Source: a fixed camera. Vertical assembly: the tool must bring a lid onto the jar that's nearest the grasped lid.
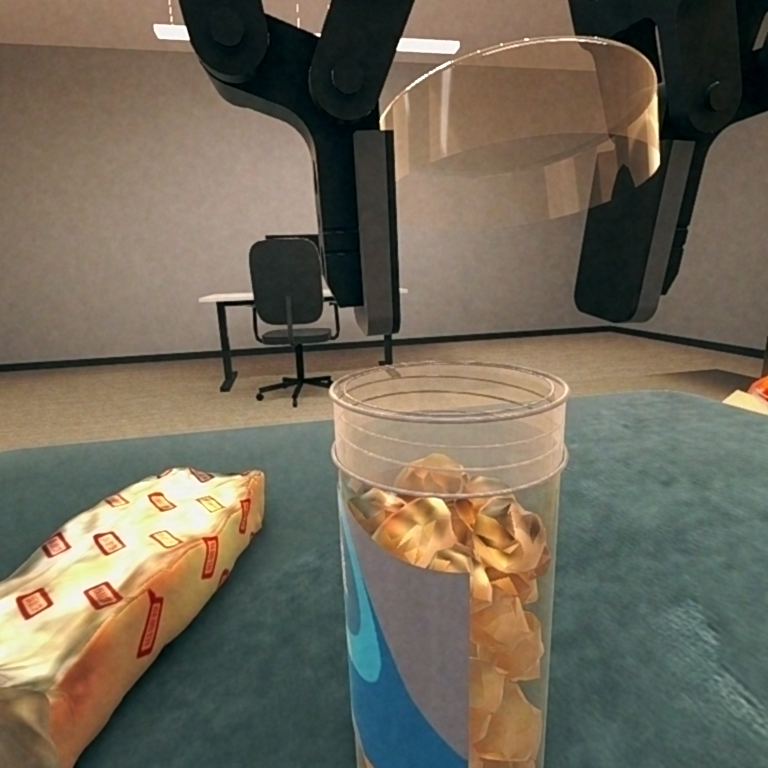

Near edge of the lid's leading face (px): (520, 137)
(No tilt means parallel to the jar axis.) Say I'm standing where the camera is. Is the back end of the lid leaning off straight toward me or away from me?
Away
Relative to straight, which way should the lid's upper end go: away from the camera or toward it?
Its upper end should go toward the camera.
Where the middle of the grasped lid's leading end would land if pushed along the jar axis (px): (505, 382)
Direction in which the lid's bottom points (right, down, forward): [0.07, 1.00, 0.06]
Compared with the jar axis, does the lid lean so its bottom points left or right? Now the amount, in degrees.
4° right
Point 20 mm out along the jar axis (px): (445, 296)
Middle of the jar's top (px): (445, 382)
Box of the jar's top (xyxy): [328, 360, 570, 419]
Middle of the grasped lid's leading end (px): (510, 194)
